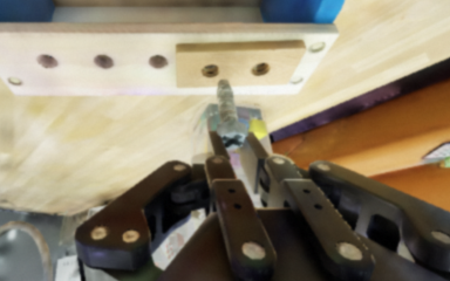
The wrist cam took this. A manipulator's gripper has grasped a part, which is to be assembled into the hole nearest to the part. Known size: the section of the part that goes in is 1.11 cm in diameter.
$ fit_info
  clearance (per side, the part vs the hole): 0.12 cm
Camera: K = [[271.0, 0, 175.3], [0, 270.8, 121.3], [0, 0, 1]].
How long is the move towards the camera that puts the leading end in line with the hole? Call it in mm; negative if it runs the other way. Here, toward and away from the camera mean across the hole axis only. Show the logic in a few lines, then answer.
Leading end at [223, 82], hole at [210, 71]
Gap along the axis ≈ 8.3 mm
Pushed straight in, it lands at [222, 73]
Its miss has a component of 4.1 px away from the camera
Scale that way ≈ 0.87 px/mm
Offset = 4.1 / 0.87 = 4.7 mm
So: 4.7
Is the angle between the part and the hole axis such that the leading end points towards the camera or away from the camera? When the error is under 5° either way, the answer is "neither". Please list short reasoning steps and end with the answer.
If it were straight, the part would be seen about 53° from end-on
It's seen about 45° from end-on
Its tail end leans 53 - 45 = 8° towards the camera, so its leading end points away from the camera
So: Away
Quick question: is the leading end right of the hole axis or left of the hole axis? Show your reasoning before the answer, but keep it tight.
Leading end at [223, 82], hole at [210, 71]
Gap along the axis ≈ 8.3 mm
Pushed straight in, it lands at [222, 73]
Its miss has a component of 10.8 px right
Scale that way ≈ 1.38 px/mm
Offset = 10.8 / 1.38 = 7.8 mm
So: Right
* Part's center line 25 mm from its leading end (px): [227, 109]
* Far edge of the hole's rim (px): [211, 77]
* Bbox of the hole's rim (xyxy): [201, 65, 220, 77]
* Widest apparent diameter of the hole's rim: 19 px
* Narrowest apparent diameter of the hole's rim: 12 px
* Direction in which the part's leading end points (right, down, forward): [0.01, -0.79, 0.61]
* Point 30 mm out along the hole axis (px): [214, 105]
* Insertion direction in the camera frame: [-0.03, -0.87, 0.50]
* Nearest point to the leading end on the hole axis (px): [211, 80]
